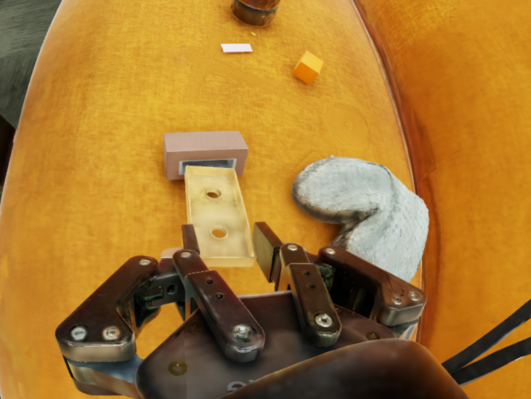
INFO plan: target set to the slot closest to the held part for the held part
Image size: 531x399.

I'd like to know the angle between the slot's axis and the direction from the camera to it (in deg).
40 degrees
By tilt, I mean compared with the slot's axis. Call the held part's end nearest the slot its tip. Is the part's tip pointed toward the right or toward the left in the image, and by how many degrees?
Toward the right, 5°
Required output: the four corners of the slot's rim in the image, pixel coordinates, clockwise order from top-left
x=182, y=161, x=233, y=159, x=231, y=171, x=181, y=173
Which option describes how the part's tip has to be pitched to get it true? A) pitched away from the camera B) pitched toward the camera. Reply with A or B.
B
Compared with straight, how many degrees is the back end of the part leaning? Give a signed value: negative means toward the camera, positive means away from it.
-3°
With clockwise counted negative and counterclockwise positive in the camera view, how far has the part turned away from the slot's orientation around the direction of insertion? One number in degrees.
-3°
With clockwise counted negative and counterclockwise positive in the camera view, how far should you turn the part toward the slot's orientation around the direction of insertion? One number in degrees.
+3°
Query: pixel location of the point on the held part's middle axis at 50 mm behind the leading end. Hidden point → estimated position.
x=217, y=217
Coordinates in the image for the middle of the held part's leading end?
x=209, y=171
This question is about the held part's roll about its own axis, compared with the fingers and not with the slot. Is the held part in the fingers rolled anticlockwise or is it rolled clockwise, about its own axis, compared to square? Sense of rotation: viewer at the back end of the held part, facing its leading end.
clockwise
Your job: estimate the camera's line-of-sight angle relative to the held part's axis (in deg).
38 degrees
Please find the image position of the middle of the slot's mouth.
x=207, y=166
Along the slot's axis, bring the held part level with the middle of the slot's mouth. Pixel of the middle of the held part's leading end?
x=207, y=165
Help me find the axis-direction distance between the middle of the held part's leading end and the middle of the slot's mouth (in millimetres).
8.3 mm
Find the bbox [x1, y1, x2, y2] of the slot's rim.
[181, 159, 233, 173]
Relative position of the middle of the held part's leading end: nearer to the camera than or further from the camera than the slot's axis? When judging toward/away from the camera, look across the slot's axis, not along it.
nearer
